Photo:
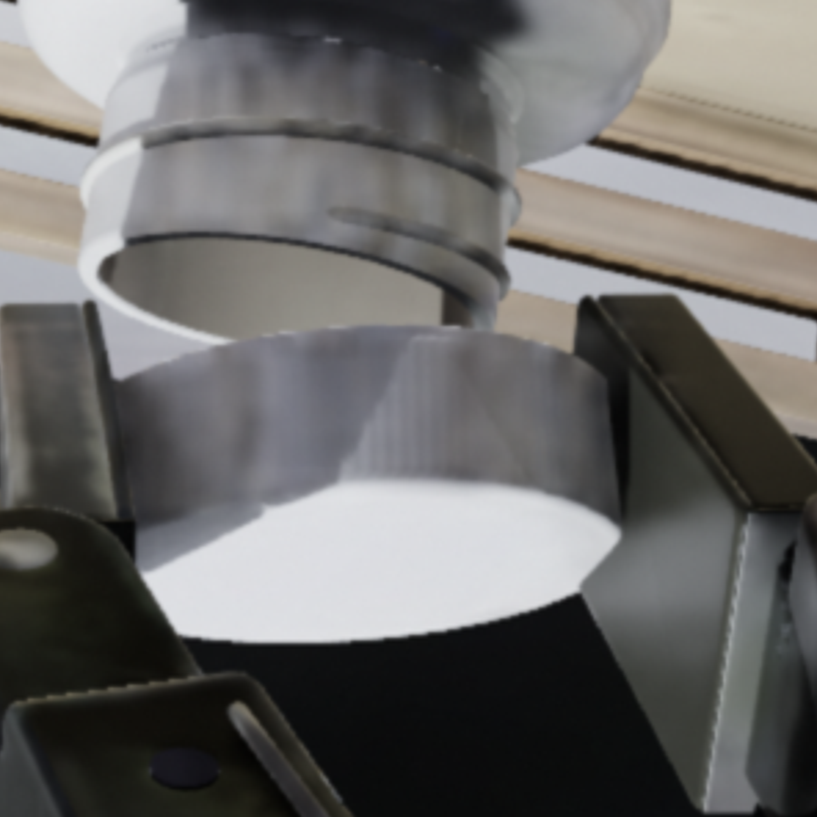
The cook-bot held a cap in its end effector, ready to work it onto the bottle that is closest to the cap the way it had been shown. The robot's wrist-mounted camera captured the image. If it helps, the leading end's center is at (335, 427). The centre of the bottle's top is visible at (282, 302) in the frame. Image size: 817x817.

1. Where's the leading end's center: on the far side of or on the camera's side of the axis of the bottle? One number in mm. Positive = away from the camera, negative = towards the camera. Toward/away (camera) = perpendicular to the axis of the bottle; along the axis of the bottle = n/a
-17.5
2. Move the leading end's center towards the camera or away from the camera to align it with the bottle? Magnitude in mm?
17.5 mm away
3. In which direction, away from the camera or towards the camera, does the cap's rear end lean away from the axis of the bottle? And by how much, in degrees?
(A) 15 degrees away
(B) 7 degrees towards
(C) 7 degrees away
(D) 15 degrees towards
B
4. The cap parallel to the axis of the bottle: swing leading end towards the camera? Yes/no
Yes
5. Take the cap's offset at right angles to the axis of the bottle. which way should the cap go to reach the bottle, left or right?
left
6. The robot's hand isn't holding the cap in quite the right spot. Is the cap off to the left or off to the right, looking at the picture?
It's off to the right.
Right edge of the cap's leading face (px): (609, 413)
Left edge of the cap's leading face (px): (65, 440)
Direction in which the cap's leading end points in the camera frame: [-0.03, -0.94, 0.35]
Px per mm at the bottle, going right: 12.1
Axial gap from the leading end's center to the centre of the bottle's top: 14.1 mm
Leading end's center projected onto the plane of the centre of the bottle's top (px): (362, 247)
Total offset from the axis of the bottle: 18.3 mm
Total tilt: 14 degrees
